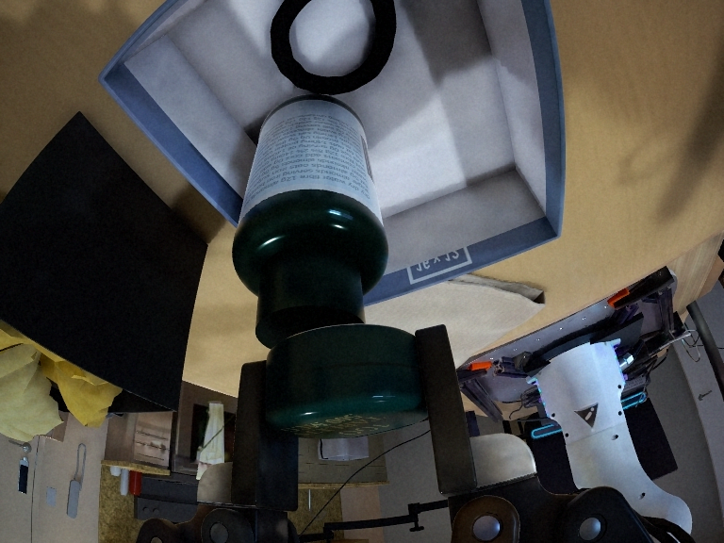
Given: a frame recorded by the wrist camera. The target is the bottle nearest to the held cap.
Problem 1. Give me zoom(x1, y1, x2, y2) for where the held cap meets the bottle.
zoom(160, 220, 450, 510)
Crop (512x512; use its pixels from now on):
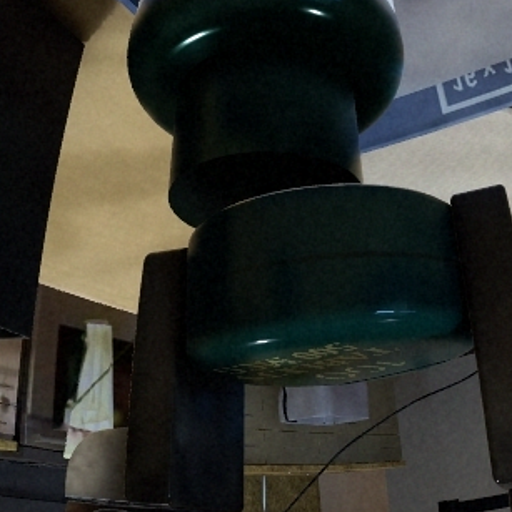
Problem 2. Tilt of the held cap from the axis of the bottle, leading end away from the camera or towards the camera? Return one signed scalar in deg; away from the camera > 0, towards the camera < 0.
-2
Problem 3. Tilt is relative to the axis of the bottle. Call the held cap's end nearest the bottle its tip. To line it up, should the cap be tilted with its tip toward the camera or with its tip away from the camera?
Tilt it 2° with its tip away from the camera.
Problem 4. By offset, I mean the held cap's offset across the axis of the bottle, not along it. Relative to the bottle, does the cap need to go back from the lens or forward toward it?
Back from the lens, 4 mm.
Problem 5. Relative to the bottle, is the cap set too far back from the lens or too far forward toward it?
Too far forward toward the lens, 4 mm.
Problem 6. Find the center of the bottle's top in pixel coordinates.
(266, 203)
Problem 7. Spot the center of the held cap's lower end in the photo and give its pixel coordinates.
(326, 244)
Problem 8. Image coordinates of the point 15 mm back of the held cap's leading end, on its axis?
(336, 345)
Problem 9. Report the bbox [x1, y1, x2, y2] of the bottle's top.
[167, 151, 364, 242]
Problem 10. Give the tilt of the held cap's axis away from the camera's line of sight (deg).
69 deg
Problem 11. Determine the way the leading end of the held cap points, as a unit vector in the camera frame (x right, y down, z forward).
[-0.11, -0.81, 0.58]
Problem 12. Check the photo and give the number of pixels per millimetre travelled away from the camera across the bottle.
2.9
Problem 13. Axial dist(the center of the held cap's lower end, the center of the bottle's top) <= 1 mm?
No
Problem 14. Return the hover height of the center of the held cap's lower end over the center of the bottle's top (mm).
9 mm
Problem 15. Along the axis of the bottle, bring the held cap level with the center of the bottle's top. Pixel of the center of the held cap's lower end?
(322, 188)
